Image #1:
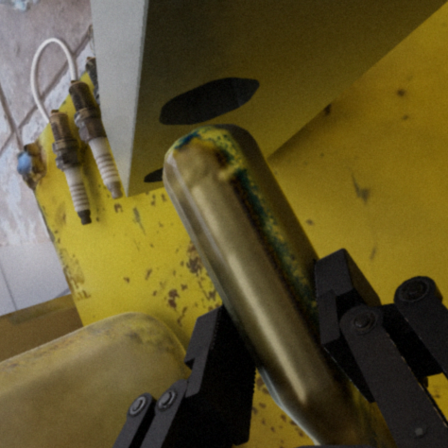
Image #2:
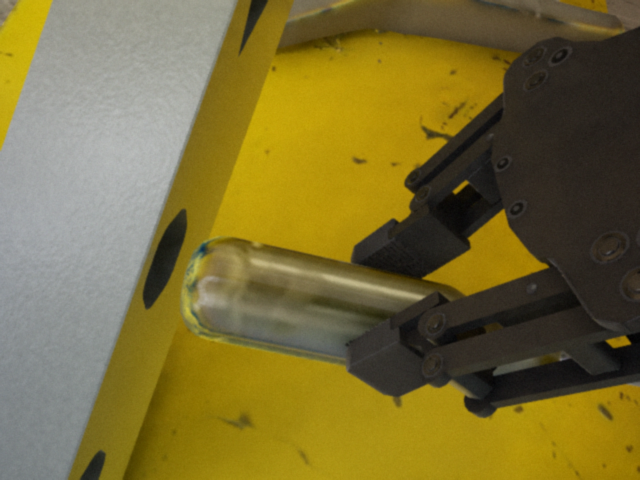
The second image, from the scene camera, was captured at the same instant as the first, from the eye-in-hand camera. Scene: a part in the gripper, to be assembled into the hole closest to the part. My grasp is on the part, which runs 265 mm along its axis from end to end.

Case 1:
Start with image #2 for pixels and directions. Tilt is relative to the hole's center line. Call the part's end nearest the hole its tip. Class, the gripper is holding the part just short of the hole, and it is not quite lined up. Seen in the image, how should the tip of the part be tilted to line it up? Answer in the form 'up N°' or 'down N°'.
up 8°
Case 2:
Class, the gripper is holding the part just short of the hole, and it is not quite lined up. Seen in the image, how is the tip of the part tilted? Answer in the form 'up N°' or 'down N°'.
down 8°
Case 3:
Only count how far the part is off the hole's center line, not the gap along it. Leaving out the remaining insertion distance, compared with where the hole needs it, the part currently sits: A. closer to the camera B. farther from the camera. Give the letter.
A
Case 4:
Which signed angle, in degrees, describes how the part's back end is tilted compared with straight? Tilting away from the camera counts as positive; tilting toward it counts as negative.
+6°
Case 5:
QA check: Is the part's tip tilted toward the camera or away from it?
The tip is tilted 6° toward the camera.
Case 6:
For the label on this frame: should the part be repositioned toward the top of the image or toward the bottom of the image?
Top
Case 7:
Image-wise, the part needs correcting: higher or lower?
Higher
